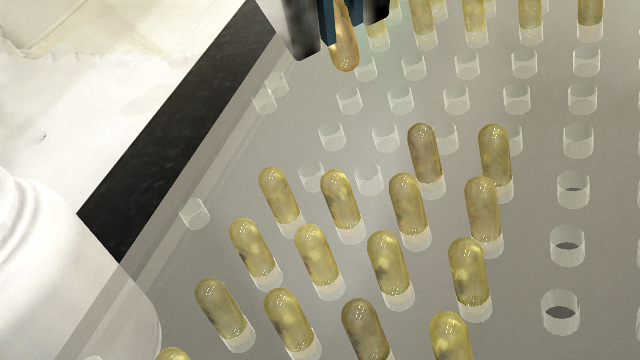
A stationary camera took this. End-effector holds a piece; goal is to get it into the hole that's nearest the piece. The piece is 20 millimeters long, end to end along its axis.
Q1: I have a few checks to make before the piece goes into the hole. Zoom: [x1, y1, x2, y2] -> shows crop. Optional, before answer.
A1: [210, 0, 480, 270]
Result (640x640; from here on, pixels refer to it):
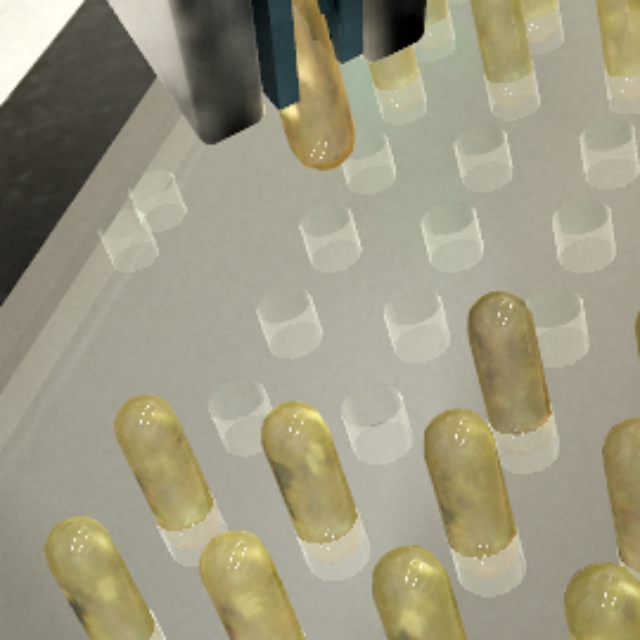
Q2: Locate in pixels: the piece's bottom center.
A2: (330, 163)
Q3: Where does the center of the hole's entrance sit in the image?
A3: (371, 405)
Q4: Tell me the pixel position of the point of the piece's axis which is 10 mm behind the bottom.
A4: (304, 74)
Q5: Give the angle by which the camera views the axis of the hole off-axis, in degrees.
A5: 48.5°
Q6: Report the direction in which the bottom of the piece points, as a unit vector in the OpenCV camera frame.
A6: [0.26, 0.64, 0.72]
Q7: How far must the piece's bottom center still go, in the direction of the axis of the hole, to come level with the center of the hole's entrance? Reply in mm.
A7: 26.3 mm
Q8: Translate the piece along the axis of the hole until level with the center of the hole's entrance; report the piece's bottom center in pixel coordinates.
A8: (392, 372)
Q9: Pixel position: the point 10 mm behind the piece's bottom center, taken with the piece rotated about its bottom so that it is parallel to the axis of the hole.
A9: (302, 68)
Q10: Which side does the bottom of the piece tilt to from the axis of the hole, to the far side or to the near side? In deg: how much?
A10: far side, 5.2°
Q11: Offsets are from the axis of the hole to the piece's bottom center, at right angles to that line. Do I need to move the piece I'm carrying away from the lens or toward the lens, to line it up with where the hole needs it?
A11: I need to move it toward the lens.
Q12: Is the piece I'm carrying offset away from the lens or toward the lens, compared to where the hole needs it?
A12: It's offset away from the lens.
